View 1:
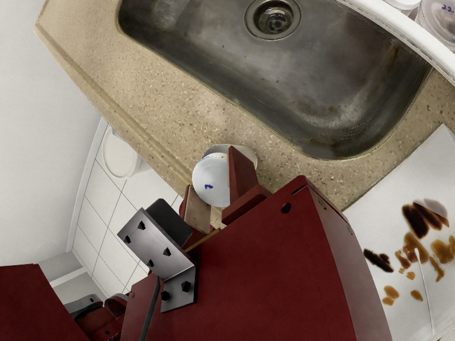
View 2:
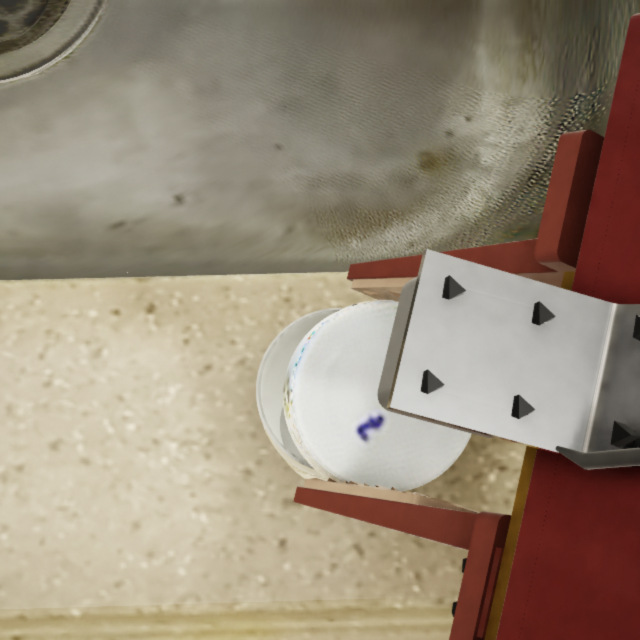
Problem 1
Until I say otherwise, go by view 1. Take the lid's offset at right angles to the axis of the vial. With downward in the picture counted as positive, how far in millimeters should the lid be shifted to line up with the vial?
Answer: -8.6 mm

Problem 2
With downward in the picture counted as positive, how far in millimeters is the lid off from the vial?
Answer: +8.6 mm

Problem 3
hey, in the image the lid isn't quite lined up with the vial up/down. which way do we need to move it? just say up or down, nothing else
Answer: up

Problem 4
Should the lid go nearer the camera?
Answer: No

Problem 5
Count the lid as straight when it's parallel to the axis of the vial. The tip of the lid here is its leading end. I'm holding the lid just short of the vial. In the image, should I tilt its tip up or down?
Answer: Down
